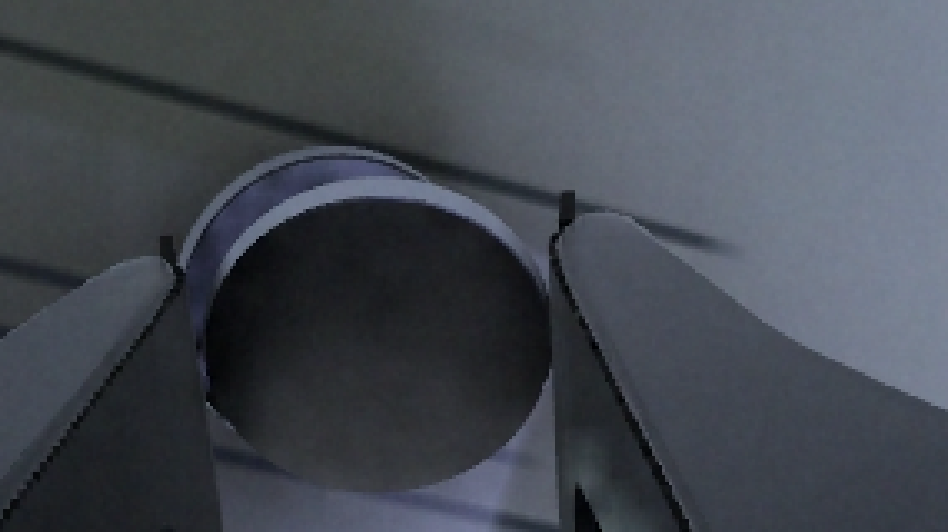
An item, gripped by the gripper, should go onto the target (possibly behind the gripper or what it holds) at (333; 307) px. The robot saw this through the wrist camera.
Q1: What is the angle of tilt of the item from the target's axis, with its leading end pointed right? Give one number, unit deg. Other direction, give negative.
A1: 12
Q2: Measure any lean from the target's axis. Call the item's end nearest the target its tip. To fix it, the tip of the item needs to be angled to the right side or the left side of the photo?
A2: It needs to be angled to the left side.
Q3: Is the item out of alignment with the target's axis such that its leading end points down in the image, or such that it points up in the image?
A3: up
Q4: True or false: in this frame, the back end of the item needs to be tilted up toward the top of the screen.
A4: True
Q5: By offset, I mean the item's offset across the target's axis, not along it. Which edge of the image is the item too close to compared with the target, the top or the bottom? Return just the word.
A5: top
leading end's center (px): [378, 321]
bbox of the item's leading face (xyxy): [207, 170, 548, 463]
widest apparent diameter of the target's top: 320 px
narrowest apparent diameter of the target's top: 297 px
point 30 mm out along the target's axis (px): [458, 454]
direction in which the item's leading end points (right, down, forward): [-0.06, -0.47, 0.88]
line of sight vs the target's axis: 19°
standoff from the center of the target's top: 12 mm
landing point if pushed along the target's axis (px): [333, 271]
